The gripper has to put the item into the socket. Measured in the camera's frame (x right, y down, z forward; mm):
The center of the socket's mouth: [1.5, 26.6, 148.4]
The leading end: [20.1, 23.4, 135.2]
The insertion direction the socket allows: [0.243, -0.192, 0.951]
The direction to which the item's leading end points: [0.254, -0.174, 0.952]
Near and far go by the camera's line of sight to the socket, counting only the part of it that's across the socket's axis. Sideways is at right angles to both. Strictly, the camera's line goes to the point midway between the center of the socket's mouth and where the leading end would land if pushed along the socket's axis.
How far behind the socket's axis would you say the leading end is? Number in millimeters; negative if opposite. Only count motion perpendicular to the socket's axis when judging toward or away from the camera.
-13

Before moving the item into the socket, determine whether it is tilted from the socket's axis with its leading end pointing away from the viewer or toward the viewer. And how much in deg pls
1 deg away

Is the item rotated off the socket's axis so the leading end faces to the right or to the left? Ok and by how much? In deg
1 deg right

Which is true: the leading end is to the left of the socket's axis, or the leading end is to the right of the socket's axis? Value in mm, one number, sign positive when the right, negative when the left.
17
